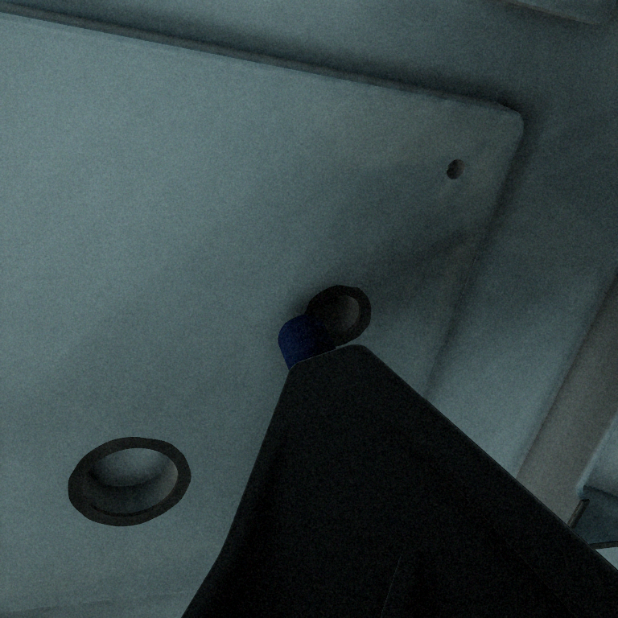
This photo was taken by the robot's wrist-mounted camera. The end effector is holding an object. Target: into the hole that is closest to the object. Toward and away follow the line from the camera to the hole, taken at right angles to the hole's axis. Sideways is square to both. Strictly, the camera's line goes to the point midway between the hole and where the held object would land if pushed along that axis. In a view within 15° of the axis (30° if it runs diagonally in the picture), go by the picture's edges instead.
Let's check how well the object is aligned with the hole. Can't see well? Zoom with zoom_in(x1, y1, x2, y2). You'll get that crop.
zoom_in(150, 180, 400, 430)
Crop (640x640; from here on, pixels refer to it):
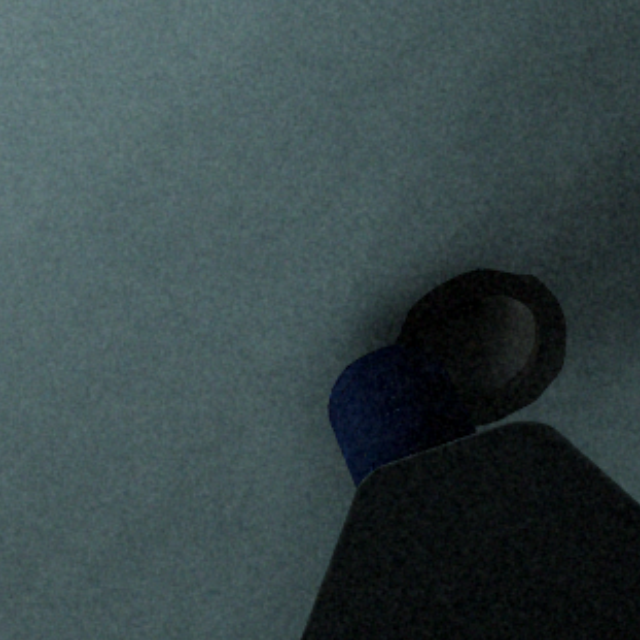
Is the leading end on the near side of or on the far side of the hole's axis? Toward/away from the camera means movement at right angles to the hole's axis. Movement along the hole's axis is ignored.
Near side
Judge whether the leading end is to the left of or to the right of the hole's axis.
Left
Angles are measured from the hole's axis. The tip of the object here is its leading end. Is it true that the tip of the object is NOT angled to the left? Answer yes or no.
yes
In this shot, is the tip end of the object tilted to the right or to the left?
It's tilted to the right.
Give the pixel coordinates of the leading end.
x=387, y=394
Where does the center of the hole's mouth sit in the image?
x=480, y=350
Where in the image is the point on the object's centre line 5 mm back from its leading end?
x=406, y=438
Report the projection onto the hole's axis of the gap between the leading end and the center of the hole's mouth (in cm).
0.51
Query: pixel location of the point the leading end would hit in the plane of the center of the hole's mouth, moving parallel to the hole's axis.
x=365, y=353
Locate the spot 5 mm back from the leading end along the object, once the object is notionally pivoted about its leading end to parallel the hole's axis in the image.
x=410, y=437
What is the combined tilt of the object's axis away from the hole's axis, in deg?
3
